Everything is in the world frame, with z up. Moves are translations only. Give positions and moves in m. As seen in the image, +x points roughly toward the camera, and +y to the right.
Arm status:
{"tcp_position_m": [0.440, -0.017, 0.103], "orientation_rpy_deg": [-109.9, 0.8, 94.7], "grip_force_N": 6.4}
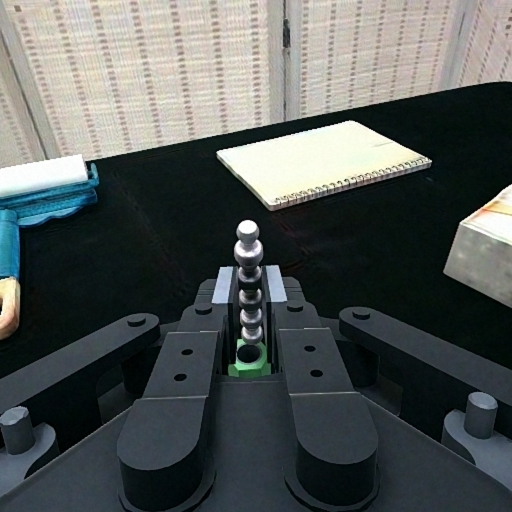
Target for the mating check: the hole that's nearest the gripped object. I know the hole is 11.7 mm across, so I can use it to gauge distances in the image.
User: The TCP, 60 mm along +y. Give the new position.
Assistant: [0.440, 0.043, 0.103]

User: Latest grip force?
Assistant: 6.4 N
